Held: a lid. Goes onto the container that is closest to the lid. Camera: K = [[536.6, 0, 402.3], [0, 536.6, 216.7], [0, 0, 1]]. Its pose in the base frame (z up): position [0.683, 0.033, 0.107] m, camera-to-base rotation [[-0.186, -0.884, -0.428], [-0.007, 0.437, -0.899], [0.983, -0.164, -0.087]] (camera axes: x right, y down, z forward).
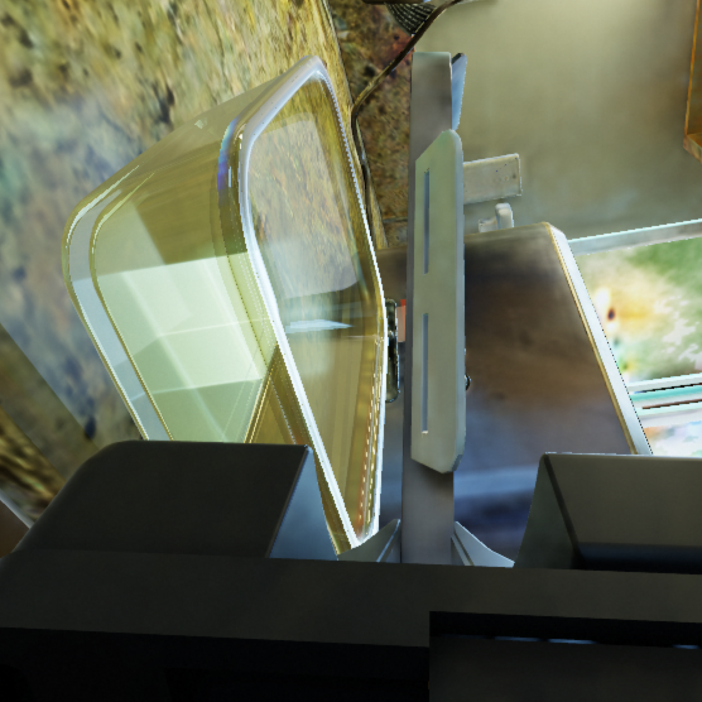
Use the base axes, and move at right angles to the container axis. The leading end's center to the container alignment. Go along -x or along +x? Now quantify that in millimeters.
+x, 25.3 mm
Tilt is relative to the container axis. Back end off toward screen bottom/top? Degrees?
Toward screen bottom, 10°
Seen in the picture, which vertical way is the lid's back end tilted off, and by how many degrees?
Down, 10°
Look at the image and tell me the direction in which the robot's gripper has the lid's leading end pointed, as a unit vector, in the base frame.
[0.17, -0.04, -0.98]
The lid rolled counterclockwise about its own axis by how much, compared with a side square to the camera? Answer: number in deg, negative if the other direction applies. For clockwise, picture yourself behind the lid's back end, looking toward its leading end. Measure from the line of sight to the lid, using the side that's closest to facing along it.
-5
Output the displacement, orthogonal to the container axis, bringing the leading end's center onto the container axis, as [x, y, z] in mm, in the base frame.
[25.3, -6.3, 0.0]
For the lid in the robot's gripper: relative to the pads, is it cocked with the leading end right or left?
Left
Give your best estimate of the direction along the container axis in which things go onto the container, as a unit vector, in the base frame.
[0.00, 0.00, -1.00]
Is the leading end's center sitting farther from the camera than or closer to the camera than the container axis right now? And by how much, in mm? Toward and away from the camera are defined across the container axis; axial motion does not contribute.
Hard to tell from this view: somewhere between 6.0 mm farther and 16.0 mm farther. A closer look or another angle would help.
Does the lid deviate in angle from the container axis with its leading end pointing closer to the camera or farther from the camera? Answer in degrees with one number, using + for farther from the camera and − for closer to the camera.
-4
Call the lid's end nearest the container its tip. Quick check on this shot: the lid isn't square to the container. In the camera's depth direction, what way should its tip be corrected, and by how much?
Away from the camera, 4°
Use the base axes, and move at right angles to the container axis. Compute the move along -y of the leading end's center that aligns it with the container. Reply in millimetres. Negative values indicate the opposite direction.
+6.3
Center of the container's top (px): (344, 275)
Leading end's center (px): (414, 326)
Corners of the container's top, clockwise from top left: (323, 43), (389, 313), (375, 611), (210, 161)
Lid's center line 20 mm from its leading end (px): (463, 327)
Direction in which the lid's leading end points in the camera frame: [-1.00, -0.01, 0.05]
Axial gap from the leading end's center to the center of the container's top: 23.8 mm
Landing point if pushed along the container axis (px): (357, 335)
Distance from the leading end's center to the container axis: 26.1 mm
